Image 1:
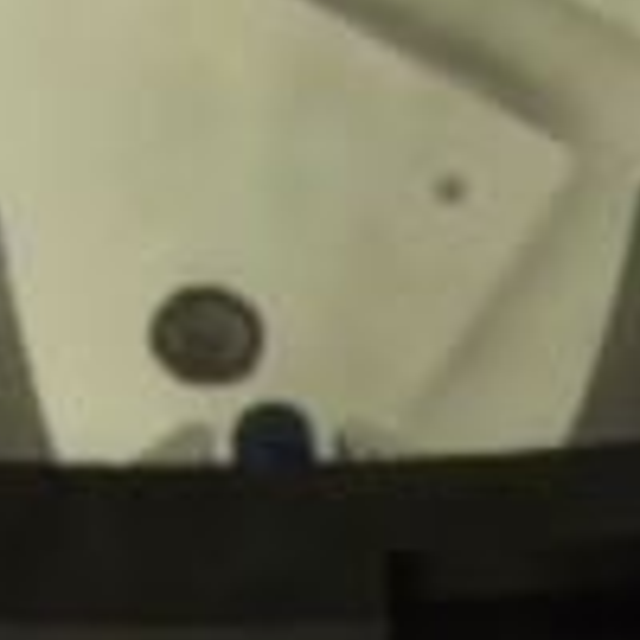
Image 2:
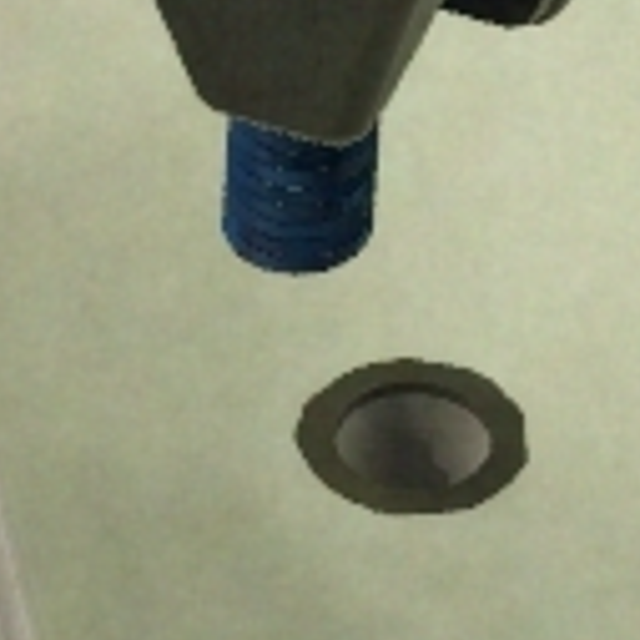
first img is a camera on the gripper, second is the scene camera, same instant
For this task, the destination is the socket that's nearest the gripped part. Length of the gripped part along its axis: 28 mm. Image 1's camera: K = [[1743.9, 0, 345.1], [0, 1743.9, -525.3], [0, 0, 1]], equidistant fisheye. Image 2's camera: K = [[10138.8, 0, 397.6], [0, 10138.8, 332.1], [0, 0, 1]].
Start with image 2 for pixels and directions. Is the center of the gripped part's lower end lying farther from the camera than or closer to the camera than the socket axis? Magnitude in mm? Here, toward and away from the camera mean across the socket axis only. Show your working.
Image 2: leading end at (297, 229), socket at (413, 436)
Image 1: leading end at (272, 434), socket at (206, 337)
Let g be the gap along the axis, d the offset away from image 2's camera, and s the offset to the right in image 2
s ≈ -6.8 mm
In image 2 it looks 11.1 mm out along the axis: 0.72 g + 0.7 d + 0.01 s = 11.1
In image 1 it looks 6.4 mm across the axis (right is positive): -0.7 d - 0.71 s = 6.4
Solving: g = 17.7 mm, d = -2.2 mm
=> Closer, 2.2 mm
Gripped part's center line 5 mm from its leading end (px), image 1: (273, 455)
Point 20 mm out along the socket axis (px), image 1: (208, 418)
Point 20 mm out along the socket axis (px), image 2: (422, 174)
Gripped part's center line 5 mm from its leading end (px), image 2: (301, 162)
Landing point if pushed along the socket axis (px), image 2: (291, 460)
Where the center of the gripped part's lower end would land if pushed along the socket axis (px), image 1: (265, 361)
